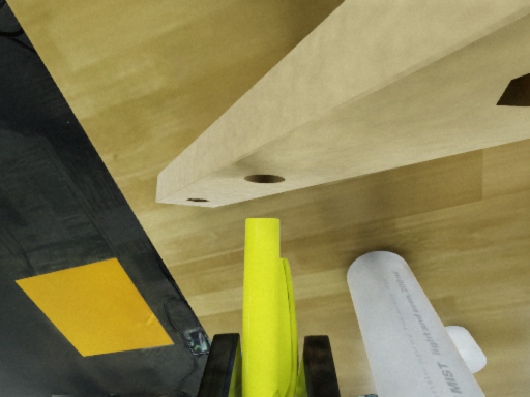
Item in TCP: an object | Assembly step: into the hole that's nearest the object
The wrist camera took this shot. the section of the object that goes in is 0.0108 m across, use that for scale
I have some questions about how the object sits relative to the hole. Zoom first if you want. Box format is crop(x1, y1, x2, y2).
crop(160, 127, 430, 397)
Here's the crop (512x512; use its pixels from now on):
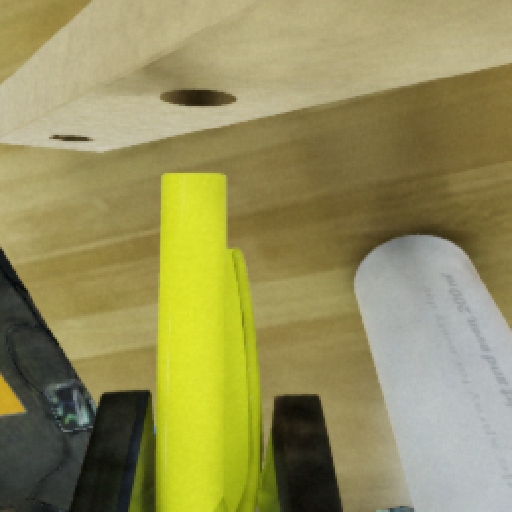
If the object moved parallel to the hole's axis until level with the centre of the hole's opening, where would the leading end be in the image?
[197, 92]
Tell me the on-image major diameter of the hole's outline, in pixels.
78
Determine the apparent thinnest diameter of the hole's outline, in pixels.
17
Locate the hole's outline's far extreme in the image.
[197, 106]
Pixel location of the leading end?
[194, 174]
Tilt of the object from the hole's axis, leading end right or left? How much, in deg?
1 degree left
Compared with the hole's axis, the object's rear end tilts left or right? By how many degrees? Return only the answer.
1 degree right
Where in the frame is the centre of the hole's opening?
[198, 98]
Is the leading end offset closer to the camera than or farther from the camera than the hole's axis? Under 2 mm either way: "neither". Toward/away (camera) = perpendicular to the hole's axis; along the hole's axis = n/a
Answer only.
closer
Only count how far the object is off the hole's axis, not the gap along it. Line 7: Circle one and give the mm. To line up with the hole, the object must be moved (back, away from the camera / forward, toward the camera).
Back, away from the camera, 4.8 mm
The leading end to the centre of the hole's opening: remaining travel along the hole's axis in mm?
13.8 mm
